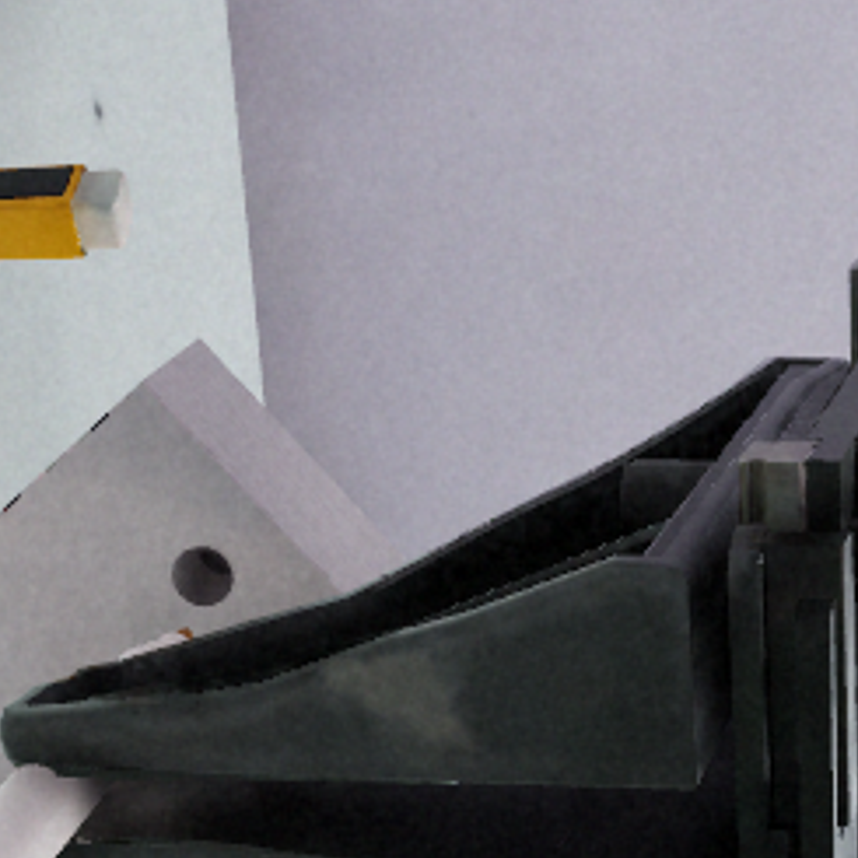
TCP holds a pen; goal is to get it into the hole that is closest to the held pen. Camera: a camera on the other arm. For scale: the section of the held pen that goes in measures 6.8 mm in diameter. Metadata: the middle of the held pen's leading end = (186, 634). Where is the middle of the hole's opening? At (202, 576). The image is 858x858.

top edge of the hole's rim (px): (200, 546)
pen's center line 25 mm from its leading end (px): (130, 700)
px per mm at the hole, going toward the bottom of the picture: 6.7
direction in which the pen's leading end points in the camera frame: [0.08, -0.28, 0.96]
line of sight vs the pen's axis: 25°
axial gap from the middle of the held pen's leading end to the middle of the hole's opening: 19.8 mm
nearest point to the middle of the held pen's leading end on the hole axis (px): (165, 620)
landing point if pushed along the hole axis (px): (221, 589)
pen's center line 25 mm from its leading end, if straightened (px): (134, 701)

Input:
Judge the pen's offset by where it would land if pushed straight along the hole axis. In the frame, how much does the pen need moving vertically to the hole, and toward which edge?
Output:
1.9 mm, toward the top edge

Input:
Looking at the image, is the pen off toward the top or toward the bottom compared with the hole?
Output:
It's off toward the bottom of the image.
